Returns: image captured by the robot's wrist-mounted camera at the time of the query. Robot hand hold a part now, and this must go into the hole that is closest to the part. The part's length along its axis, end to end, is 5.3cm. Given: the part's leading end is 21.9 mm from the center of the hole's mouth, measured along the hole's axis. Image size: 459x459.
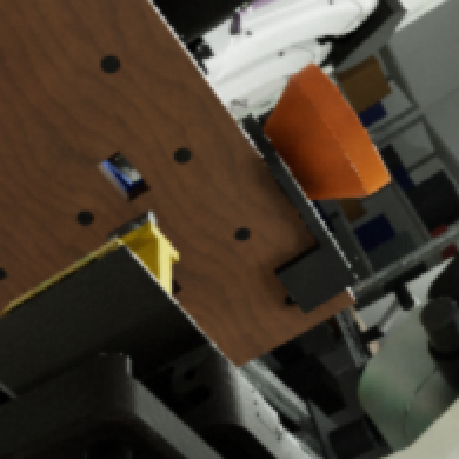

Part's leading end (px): (131, 226)
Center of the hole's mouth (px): (124, 177)
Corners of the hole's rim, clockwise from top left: (97, 166), (119, 151), (150, 188), (128, 202)
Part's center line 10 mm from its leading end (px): (130, 245)
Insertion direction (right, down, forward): [-0.05, -0.54, 0.84]
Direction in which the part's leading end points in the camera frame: [0.04, -0.55, 0.83]
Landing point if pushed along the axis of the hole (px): (126, 189)

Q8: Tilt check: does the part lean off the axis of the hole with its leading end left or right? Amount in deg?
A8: 5° right

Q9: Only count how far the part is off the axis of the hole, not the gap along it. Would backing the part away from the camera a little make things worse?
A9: Yes

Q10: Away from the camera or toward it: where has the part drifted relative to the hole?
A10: Away from it
